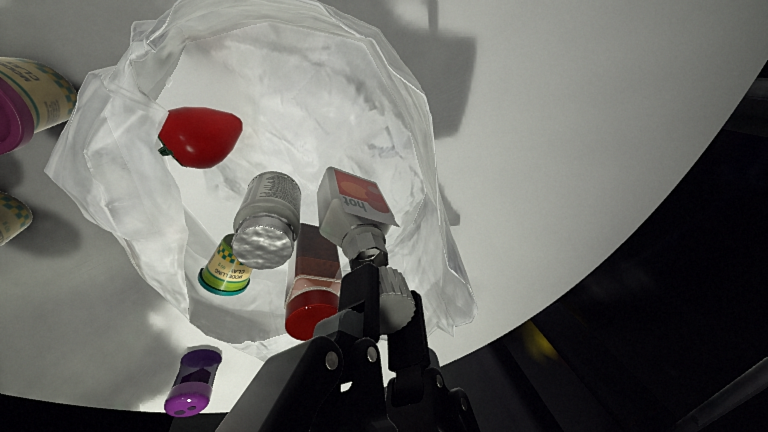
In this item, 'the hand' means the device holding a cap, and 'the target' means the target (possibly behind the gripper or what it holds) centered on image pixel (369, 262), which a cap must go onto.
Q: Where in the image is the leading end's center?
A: [377, 288]

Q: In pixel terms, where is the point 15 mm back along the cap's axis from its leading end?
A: [383, 310]

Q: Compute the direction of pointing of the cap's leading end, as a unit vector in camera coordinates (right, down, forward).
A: [-0.24, -0.50, 0.83]

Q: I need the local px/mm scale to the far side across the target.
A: 1.1

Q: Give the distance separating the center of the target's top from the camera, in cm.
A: 17.1 cm

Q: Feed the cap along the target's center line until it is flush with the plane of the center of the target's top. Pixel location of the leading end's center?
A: [367, 257]

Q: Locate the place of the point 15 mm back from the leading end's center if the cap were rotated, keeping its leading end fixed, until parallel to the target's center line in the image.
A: [383, 310]

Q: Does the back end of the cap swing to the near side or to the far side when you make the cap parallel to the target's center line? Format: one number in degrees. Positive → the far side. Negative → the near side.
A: 2

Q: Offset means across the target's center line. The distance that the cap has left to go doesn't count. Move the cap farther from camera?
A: Yes

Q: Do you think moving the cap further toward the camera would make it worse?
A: Yes
